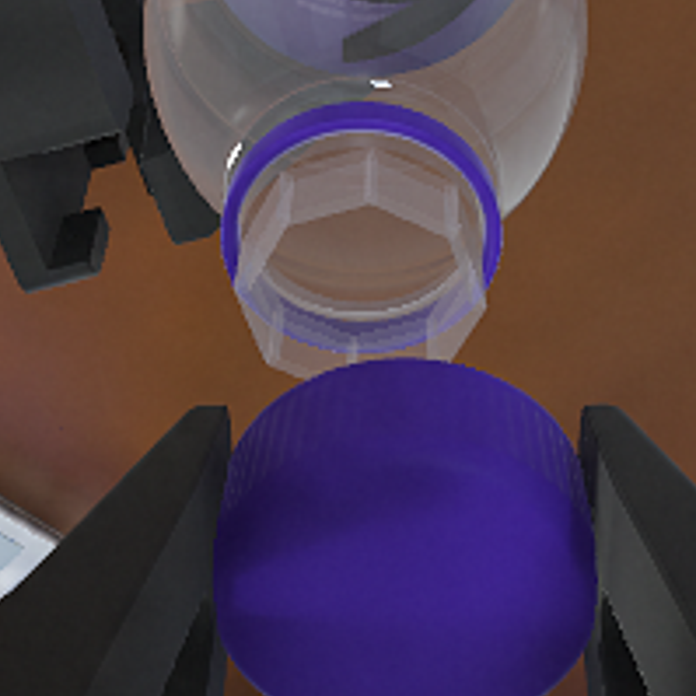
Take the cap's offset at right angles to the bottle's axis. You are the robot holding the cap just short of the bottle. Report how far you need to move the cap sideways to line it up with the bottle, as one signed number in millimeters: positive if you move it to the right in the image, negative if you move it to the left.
-4 mm
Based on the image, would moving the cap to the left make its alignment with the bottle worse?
No
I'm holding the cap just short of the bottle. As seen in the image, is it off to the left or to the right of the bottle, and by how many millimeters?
To the right, 4 mm
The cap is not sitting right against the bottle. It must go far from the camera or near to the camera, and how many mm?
Near to the camera, by 3 mm.
